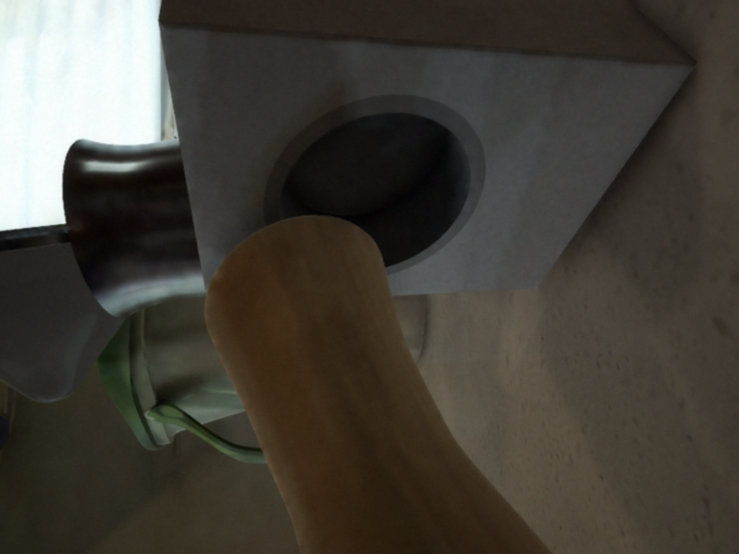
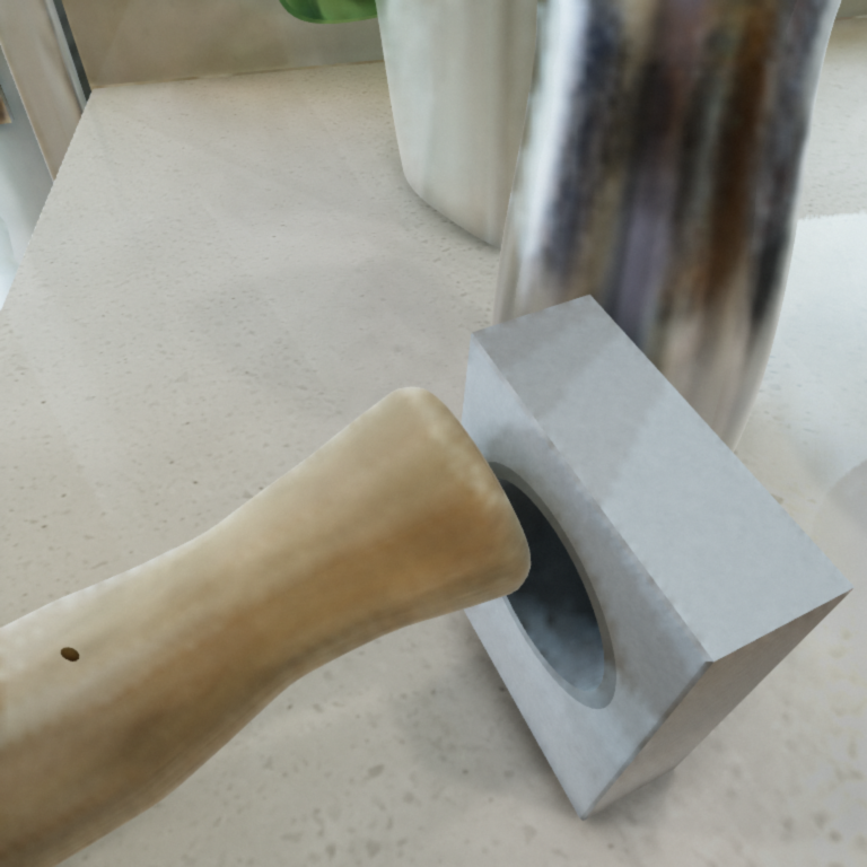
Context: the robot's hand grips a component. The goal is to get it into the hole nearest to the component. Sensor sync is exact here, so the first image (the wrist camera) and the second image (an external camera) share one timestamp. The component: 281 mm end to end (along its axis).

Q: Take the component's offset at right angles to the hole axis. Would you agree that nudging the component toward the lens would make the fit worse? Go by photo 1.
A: No
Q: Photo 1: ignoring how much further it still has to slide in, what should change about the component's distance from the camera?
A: make it closer
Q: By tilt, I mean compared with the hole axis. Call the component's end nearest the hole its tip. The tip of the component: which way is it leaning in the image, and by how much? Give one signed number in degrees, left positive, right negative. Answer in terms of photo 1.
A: 14°
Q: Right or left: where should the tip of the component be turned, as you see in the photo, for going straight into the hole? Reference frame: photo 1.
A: right
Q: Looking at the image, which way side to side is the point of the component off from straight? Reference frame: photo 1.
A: Left
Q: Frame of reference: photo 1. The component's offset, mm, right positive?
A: -22 mm
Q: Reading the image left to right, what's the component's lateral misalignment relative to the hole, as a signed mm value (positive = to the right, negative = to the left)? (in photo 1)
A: -22 mm
